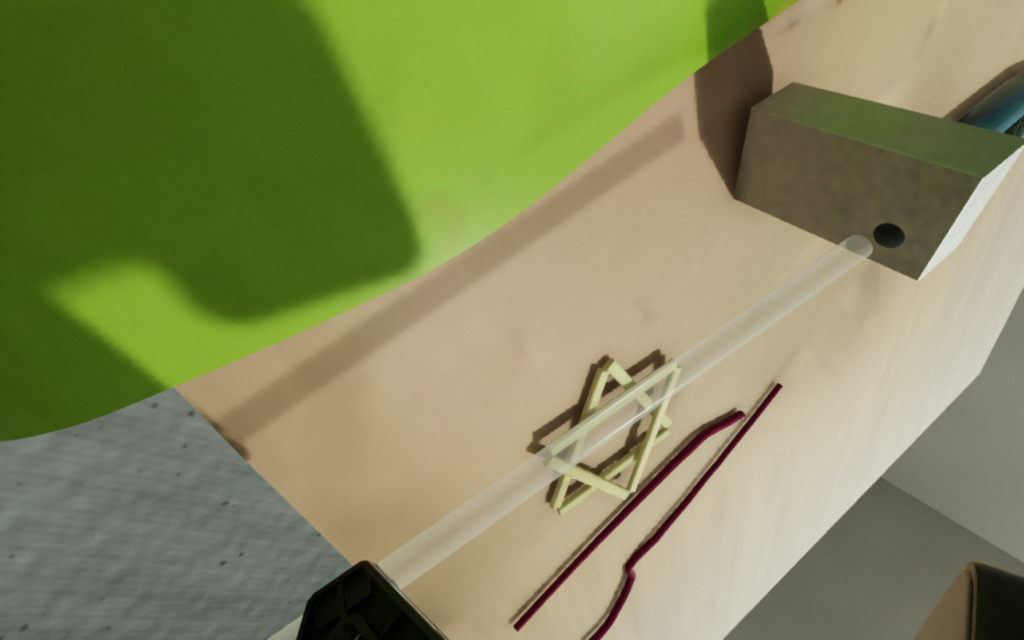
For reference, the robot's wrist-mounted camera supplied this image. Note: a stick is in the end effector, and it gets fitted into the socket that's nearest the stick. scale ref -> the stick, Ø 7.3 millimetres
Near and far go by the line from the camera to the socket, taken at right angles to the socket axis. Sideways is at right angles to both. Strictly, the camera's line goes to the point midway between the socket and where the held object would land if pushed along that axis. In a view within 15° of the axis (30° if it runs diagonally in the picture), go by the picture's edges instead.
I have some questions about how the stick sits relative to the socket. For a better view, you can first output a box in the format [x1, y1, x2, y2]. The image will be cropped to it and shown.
[750, 180, 930, 360]
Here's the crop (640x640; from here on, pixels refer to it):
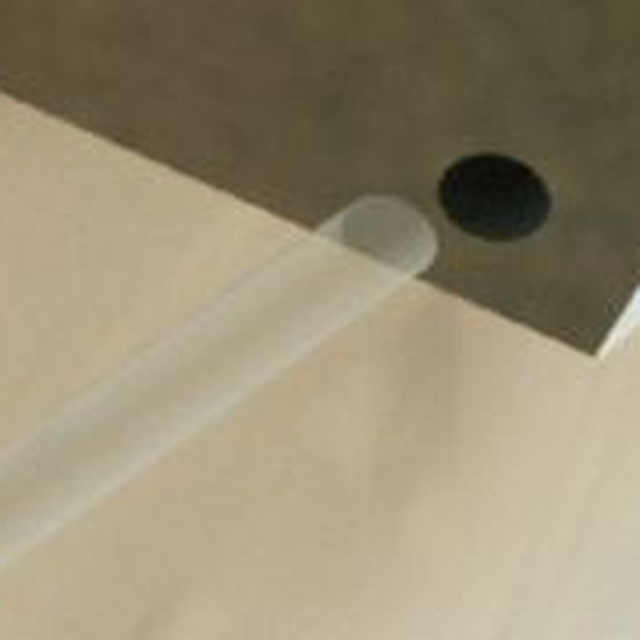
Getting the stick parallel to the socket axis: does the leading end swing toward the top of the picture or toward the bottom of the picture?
up
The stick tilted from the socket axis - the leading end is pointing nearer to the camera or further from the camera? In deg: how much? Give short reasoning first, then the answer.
If it were straight, the stick would be seen about 41° from end-on
It's seen about 43° from end-on
Its back end leans 43 - 41 = 2° further from the camera, so its leading end points nearer to the camera
Final answer: 2 deg nearer
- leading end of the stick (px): [387, 236]
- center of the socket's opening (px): [492, 198]
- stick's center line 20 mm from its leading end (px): [212, 359]
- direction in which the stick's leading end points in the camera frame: [0.83, -0.51, 0.21]
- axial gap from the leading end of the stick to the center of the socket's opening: 10.9 mm
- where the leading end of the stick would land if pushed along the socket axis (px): [468, 171]
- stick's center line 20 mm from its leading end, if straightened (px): [230, 363]
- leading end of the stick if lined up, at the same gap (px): [412, 263]
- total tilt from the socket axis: 4 deg
